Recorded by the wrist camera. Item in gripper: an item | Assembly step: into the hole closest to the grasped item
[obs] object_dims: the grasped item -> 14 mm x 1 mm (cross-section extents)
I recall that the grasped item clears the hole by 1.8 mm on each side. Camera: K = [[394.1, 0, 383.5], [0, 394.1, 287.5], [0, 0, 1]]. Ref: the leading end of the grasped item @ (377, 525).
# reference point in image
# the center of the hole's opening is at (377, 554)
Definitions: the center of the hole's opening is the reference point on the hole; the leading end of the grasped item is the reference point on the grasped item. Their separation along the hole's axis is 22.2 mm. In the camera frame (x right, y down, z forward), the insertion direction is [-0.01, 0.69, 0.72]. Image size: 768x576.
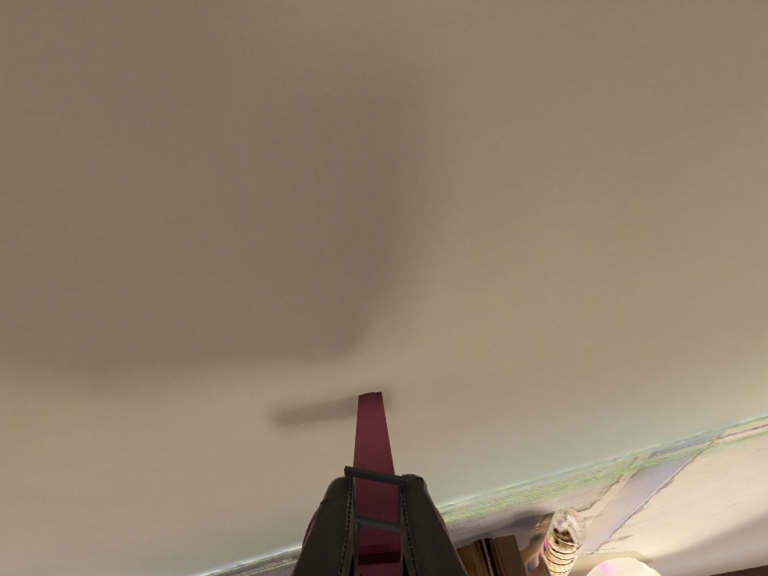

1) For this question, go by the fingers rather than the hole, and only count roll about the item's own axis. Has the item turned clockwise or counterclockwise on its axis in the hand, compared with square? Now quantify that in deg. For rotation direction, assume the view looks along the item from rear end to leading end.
14° clockwise
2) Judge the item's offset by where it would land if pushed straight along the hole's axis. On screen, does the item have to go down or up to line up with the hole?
Down
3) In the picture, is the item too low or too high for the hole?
It's too high in the picture.
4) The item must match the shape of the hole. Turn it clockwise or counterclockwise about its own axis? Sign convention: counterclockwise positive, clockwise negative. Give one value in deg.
+16
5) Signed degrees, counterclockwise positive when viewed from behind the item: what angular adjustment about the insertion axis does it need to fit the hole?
+16
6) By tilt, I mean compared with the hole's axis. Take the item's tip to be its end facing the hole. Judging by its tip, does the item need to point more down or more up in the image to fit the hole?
up
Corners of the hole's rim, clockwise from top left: (345, 546), (407, 542), (409, 561), (345, 566)
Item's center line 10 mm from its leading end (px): (376, 499)
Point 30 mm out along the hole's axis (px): (376, 526)
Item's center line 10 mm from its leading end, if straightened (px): (376, 514)
